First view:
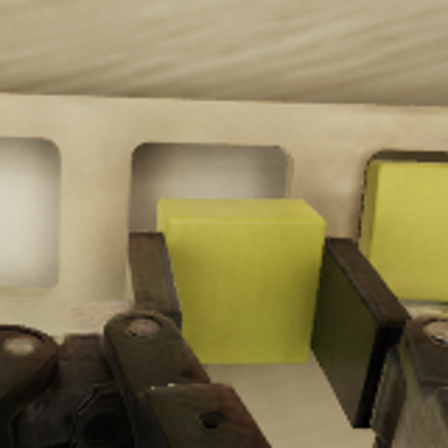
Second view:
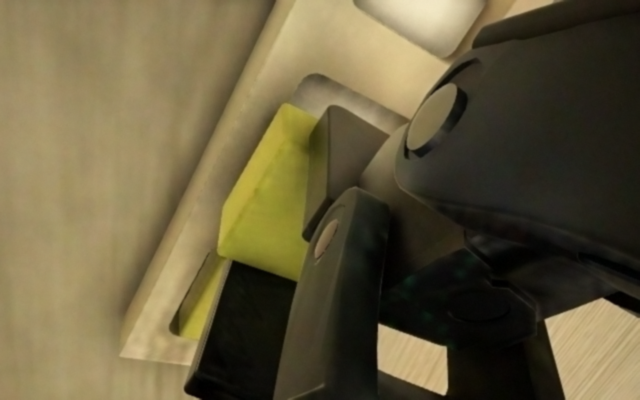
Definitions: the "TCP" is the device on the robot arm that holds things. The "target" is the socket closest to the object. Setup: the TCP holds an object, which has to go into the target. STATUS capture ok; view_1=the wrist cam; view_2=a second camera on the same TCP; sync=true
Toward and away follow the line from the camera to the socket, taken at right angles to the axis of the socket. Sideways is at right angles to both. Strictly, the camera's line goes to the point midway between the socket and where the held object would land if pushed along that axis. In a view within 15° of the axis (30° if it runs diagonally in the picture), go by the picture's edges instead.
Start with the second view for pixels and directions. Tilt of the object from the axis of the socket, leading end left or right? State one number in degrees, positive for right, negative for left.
9.8
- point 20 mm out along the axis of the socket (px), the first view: [212, 241]
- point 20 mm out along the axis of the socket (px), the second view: [360, 206]
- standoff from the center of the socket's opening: 9 mm
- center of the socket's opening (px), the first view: [207, 226]
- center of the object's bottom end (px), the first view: [225, 267]
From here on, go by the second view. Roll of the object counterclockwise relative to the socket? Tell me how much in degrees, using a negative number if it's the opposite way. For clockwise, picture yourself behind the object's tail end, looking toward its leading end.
0.3
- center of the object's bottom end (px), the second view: [310, 183]
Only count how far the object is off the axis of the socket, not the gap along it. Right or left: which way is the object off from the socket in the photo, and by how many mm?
Left, 7 mm
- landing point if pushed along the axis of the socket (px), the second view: [301, 164]
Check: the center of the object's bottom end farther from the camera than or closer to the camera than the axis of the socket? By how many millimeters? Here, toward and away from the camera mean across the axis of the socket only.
closer, 4 mm
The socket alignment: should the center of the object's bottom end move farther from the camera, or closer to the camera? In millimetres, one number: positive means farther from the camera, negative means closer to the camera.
4
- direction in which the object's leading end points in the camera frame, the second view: [-0.09, -0.60, 0.80]
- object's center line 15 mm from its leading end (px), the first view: [239, 291]
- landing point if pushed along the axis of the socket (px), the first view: [222, 259]
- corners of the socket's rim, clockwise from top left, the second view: [308, 67], [427, 128], [354, 234], [238, 195]
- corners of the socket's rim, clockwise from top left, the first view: [130, 140], [295, 146], [281, 308], [124, 301]
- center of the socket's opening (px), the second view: [334, 161]
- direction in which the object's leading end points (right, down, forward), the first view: [-0.05, -0.37, 0.93]
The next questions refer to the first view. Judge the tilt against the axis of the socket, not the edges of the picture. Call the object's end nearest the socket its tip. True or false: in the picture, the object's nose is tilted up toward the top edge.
True
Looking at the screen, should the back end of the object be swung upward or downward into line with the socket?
upward
